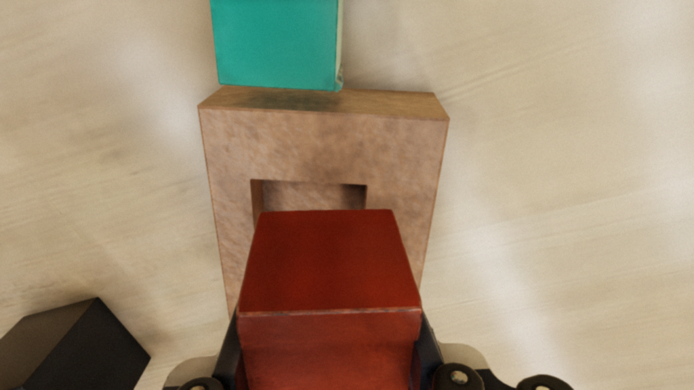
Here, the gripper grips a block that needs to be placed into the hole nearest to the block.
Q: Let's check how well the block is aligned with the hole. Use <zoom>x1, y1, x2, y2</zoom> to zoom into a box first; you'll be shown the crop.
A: <zoom>100, 20, 470, 390</zoom>
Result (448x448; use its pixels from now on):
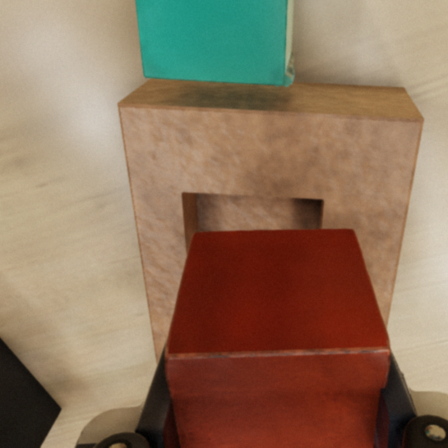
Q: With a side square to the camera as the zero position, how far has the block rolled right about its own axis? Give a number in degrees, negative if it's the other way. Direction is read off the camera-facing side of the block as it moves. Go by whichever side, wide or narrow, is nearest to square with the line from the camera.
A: 0
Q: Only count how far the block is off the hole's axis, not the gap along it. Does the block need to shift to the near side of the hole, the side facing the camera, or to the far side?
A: far
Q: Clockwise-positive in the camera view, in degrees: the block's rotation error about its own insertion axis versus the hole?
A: -2°
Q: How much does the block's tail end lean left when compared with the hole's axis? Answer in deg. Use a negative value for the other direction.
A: -6
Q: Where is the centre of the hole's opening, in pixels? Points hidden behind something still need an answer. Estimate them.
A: (252, 254)
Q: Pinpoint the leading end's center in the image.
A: (274, 291)
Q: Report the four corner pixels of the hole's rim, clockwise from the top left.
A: (180, 191), (324, 199), (315, 309), (190, 301)
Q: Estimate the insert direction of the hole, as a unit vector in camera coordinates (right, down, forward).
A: [0.04, -0.48, 0.87]
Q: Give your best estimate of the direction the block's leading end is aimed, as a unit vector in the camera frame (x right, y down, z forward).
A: [-0.06, -0.50, 0.87]
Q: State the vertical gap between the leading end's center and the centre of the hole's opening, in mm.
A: 24.6
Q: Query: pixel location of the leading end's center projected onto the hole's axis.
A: (243, 295)
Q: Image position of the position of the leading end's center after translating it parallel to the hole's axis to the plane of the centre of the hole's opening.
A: (280, 250)
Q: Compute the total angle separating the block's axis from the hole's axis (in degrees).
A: 6
